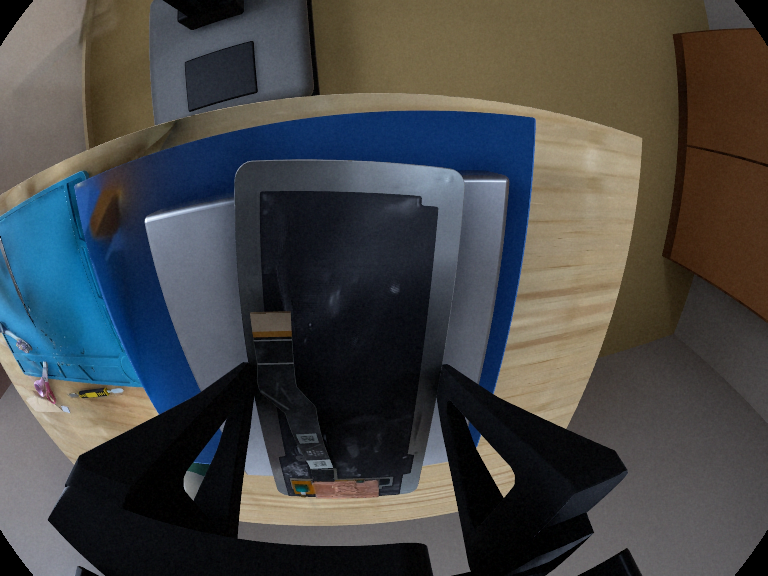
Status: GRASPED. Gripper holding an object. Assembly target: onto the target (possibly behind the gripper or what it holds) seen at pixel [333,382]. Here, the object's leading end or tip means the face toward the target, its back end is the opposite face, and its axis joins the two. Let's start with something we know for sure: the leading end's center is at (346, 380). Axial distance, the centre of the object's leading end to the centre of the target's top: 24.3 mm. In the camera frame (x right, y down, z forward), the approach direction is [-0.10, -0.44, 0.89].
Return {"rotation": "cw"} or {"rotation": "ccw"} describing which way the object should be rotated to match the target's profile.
{"rotation": "ccw"}
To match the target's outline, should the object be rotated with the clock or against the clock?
against
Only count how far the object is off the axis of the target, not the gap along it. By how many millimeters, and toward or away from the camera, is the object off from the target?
24 mm toward the camera.
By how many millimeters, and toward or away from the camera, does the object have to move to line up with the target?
24 mm away from the camera.
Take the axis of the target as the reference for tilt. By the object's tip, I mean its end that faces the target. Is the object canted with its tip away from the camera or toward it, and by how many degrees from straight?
Tip away from the camera, 7°
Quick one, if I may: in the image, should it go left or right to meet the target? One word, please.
left
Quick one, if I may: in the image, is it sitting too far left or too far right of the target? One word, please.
right
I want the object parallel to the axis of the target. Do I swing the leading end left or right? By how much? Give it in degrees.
right, 1°
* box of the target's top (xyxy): [138, 179, 510, 475]
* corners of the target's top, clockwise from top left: (138, 205), (510, 179), (458, 465), (245, 475)
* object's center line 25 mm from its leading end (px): (347, 425)
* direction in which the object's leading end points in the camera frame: [-0.12, -0.32, 0.94]
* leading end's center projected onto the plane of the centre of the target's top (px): (346, 344)
